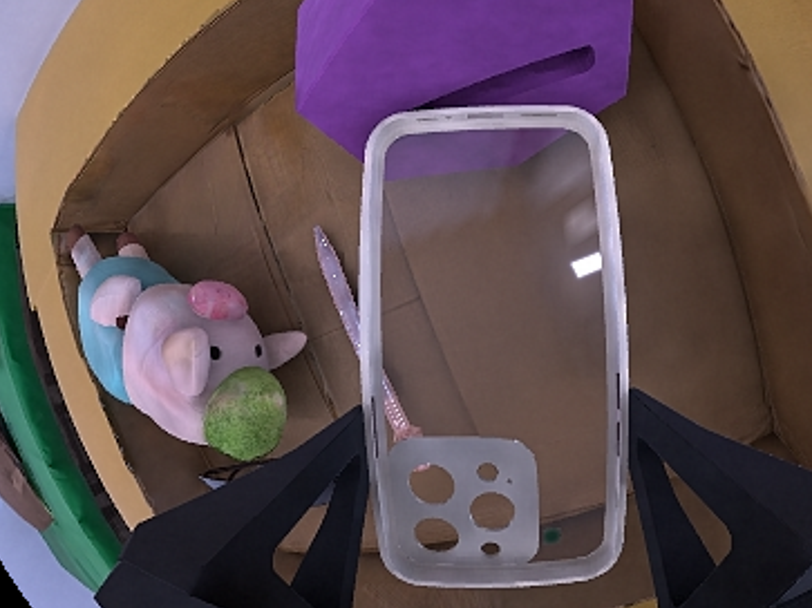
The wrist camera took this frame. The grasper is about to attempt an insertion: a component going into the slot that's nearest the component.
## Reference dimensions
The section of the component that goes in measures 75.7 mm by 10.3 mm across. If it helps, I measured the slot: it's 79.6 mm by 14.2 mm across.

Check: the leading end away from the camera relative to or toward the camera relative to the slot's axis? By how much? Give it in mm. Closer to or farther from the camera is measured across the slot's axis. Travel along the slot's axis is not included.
toward, 3.4 mm
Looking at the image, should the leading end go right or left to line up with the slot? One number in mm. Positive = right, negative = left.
1.5
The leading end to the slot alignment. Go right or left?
right
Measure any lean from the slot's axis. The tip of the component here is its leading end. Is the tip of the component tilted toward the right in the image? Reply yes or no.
yes
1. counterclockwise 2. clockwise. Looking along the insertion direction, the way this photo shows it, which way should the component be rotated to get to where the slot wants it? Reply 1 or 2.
1
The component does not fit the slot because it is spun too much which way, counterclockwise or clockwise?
clockwise
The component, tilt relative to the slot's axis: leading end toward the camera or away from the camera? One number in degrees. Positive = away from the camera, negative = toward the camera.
-4
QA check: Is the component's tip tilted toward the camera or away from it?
The tip is tilted 4° toward the camera.
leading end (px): (484, 110)
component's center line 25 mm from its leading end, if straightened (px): (507, 176)
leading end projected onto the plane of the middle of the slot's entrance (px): (477, 89)
